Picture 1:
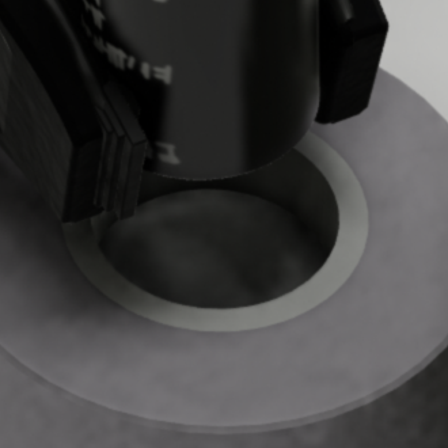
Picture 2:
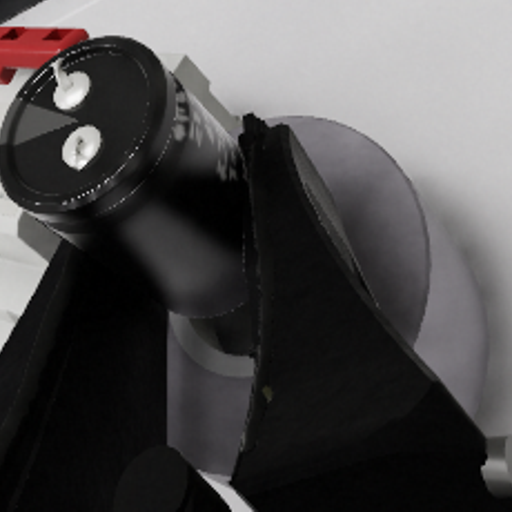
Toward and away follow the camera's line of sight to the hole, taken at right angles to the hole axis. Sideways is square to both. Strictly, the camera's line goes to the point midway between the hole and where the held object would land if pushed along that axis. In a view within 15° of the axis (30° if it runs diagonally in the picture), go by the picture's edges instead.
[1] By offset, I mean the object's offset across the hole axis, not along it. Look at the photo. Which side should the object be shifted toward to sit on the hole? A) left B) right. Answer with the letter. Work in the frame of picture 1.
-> B
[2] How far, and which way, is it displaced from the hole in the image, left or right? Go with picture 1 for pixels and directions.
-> 2.1 mm left
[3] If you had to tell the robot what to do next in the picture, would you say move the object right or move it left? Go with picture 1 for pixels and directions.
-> I'd say move it right.
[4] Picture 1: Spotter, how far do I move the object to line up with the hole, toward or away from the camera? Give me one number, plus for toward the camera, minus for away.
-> +1.1 mm
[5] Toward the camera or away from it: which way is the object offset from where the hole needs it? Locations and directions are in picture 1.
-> Away
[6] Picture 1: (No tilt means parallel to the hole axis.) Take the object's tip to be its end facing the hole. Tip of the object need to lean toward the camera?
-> No
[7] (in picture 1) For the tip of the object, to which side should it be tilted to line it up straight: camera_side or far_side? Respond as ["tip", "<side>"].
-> ["tip", "far_side"]
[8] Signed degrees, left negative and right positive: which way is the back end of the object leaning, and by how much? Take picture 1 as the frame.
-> -3.6°
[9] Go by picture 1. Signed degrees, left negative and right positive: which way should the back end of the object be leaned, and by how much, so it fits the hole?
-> +3.6°
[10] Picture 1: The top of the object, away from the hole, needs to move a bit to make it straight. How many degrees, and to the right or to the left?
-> 3.6° to the right
